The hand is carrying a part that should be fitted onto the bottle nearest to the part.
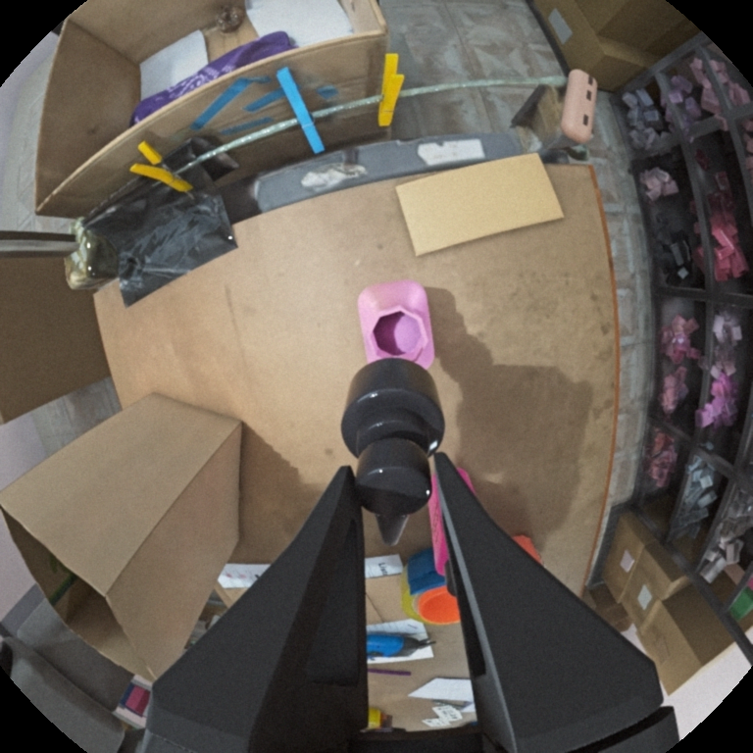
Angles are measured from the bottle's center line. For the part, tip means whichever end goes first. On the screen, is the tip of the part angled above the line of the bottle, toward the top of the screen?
Yes
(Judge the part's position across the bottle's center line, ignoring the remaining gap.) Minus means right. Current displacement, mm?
2 mm
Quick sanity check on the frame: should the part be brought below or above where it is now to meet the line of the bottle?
Above
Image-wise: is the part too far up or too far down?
Too far down
